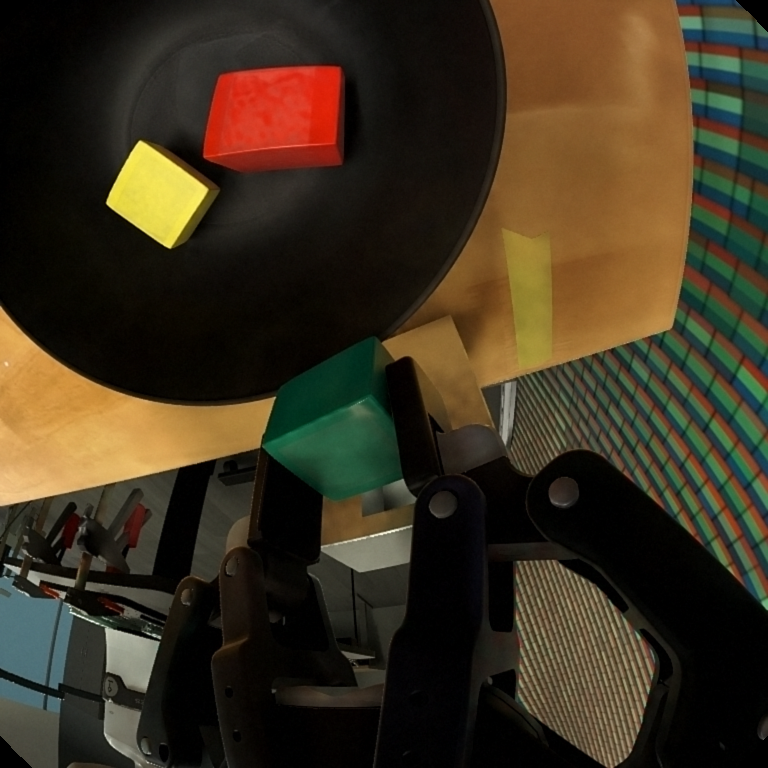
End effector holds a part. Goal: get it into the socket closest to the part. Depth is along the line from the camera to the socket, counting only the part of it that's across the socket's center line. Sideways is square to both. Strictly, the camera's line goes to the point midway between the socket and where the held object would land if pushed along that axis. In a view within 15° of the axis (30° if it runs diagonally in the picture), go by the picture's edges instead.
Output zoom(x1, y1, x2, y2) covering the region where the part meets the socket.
zoom(310, 350, 540, 580)
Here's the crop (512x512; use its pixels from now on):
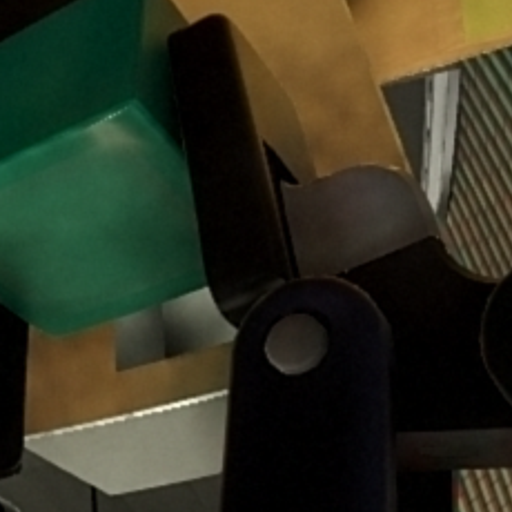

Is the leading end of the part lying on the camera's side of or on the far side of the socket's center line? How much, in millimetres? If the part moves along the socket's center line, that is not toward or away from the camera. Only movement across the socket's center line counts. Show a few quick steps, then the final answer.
Leading end at [164, 239], socket at [217, 273]
Gap along the axis ≈ 17.1 mm
Pushed straight in, it lands at [209, 295]
Its miss has a component of 12.1 px towards the camera
Scale that way ≈ 5.11 px/mm
Offset = 12.1 / 5.11 = 2.4 mm
=> 2.4 mm to the camera's side

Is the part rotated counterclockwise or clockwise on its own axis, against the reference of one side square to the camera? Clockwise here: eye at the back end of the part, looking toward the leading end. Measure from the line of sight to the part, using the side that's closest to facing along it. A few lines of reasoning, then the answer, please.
Across its leading end, its midline runs from [60, 279] to [279, 193]
Square to the camera, that would run from [71, 324] to [254, 153]
So it's rolled about 30° clockwise
=> clockwise

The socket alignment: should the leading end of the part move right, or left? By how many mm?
3.0 mm right

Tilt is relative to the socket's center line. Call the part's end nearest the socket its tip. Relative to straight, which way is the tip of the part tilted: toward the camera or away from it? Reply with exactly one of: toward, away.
toward

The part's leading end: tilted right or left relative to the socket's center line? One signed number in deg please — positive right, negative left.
3

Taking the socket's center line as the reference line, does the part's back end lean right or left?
left
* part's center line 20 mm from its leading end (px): [83, 154]
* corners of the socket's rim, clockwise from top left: [110, 244], [311, 176], [344, 306], [115, 372]
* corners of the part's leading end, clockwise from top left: [63, 220], [267, 133], [292, 262], [57, 345]
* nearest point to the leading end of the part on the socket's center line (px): [173, 216]
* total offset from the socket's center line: 3.9 mm
